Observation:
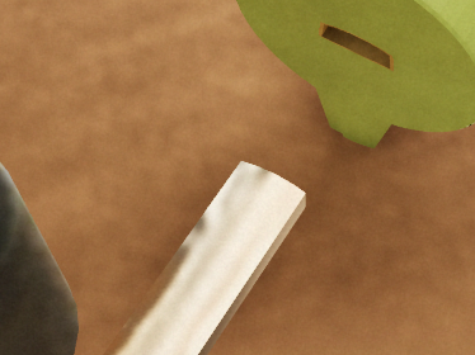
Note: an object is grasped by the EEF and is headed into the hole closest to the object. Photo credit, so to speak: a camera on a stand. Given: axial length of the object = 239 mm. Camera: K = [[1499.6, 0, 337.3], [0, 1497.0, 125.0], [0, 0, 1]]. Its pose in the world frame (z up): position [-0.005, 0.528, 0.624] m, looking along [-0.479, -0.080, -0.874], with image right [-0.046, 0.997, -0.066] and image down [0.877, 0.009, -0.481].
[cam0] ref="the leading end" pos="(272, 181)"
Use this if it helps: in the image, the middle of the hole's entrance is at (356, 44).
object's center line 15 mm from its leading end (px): (227, 247)
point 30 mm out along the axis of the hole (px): (271, 181)
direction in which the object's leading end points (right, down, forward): [0.46, -0.69, 0.56]
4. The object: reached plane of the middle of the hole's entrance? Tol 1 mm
no
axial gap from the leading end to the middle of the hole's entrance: 29.9 mm
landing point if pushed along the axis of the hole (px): (357, 44)
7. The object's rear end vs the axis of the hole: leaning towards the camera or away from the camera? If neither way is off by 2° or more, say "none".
towards
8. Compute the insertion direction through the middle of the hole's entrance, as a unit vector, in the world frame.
[-0.90, 0.43, 0.00]
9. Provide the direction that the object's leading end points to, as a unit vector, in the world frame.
[-0.89, 0.41, -0.19]
